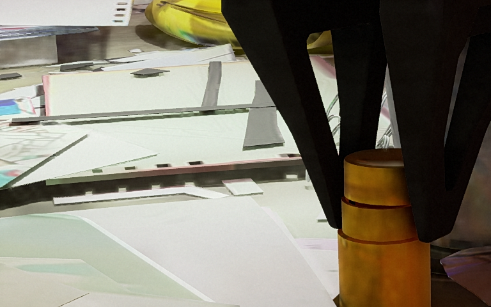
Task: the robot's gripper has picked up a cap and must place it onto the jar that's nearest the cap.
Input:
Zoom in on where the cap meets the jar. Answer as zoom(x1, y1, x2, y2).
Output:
zoom(330, 90, 490, 250)
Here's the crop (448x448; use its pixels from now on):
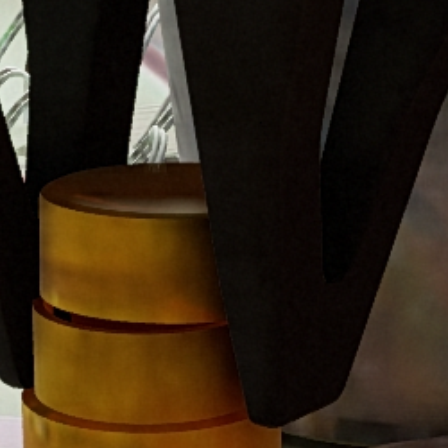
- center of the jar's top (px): (148, 300)
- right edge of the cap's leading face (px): (312, 290)
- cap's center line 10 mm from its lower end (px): (175, 198)
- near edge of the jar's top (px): (148, 334)
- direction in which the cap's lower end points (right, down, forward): [0.03, 0.98, 0.20]
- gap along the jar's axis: 1.2 mm
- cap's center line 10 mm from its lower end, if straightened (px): (173, 199)
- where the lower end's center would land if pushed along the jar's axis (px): (175, 302)
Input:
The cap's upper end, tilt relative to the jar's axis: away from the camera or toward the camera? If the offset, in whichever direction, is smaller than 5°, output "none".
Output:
none
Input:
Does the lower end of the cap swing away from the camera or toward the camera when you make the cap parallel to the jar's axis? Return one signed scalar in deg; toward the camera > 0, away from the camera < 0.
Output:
-3
